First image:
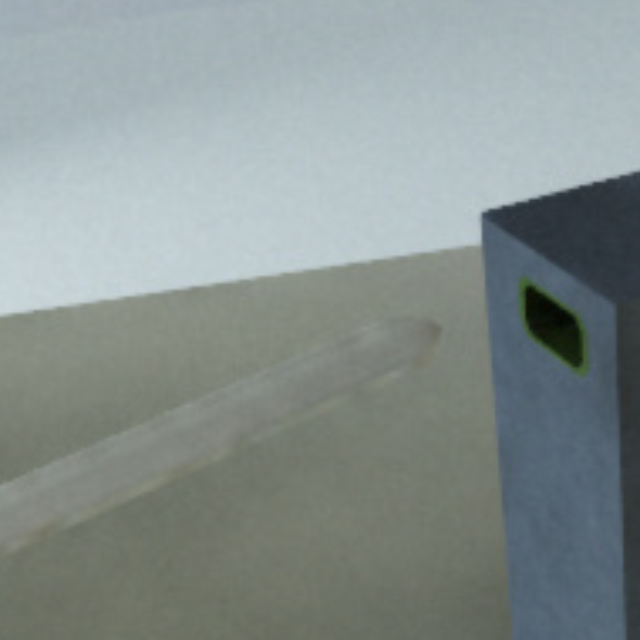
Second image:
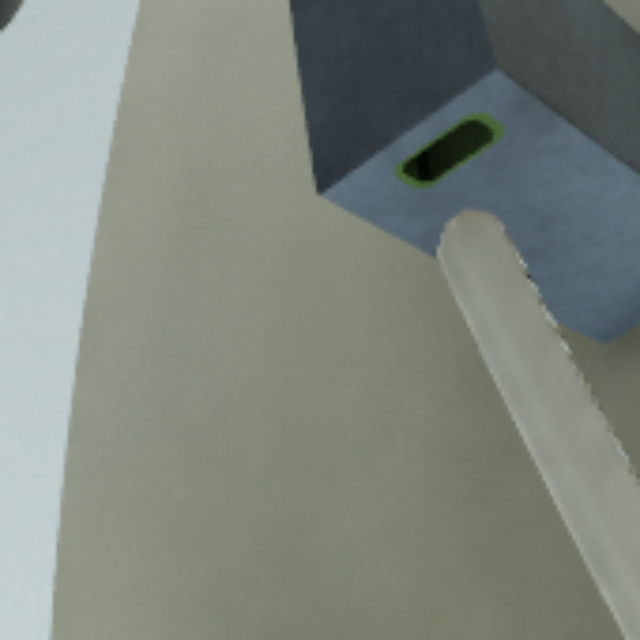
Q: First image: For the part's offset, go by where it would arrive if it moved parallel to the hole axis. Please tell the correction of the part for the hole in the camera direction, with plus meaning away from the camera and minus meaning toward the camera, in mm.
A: +2.4 mm
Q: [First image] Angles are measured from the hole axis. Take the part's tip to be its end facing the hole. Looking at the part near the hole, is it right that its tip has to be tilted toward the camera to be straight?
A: Yes
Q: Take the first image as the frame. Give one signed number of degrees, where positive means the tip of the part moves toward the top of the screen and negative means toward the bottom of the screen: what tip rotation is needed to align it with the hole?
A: -8
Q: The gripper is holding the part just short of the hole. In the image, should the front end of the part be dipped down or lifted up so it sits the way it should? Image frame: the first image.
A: down
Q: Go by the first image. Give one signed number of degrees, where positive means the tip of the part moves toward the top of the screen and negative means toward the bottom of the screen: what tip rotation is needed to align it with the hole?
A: -8
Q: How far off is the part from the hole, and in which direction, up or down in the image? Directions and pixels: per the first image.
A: 2.2 mm up
